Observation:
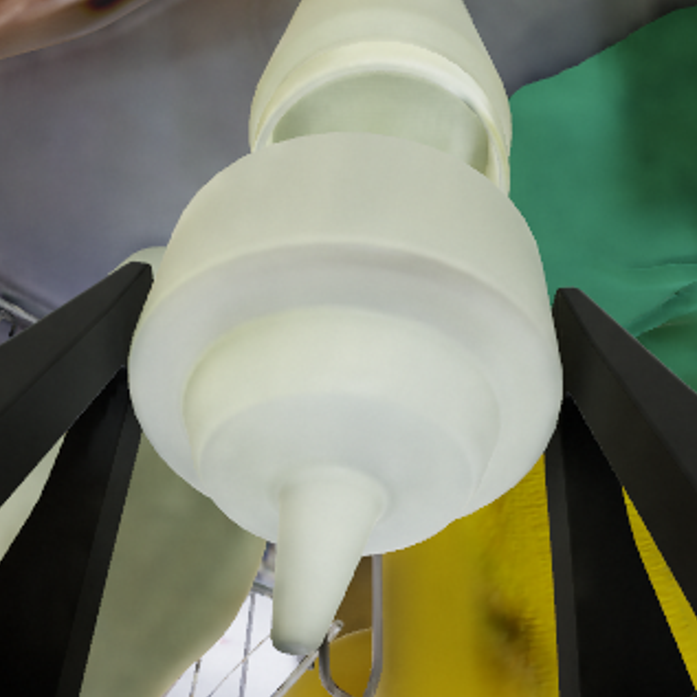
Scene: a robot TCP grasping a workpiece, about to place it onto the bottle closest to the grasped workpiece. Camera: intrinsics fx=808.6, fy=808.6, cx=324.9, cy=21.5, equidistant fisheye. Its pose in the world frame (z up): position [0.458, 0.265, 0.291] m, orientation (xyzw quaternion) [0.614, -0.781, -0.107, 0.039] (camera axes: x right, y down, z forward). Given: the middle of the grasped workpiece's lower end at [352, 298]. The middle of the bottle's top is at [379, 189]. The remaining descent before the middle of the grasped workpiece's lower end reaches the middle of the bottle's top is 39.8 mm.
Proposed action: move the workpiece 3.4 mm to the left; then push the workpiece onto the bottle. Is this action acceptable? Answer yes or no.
No. That move goes the wrong way. Swing the workpiece's back end 7° nearer to the camera, pivoting on its leading end. Move the workpiece 3.4 mm to the right. Then slide it straight on.
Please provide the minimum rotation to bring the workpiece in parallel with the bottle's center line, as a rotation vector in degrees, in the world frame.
[2, 6, 0]
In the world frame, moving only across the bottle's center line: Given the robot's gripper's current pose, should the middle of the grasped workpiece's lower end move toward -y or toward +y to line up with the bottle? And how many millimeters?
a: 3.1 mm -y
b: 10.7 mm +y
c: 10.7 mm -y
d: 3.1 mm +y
a
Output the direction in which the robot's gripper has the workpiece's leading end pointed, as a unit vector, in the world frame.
[0.11, -0.04, -0.99]
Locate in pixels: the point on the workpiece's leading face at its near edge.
[359, 130]
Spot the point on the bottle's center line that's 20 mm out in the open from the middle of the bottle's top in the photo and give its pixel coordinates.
[378, 238]
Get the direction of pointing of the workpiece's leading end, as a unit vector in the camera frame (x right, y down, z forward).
[0.08, -0.33, 0.94]
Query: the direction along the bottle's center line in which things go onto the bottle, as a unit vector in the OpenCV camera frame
[0.07, -0.21, 0.97]
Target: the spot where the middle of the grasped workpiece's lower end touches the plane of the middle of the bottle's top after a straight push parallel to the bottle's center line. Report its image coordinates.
[361, 186]
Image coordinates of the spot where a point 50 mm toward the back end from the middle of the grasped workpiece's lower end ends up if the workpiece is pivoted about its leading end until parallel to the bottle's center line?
[329, 572]
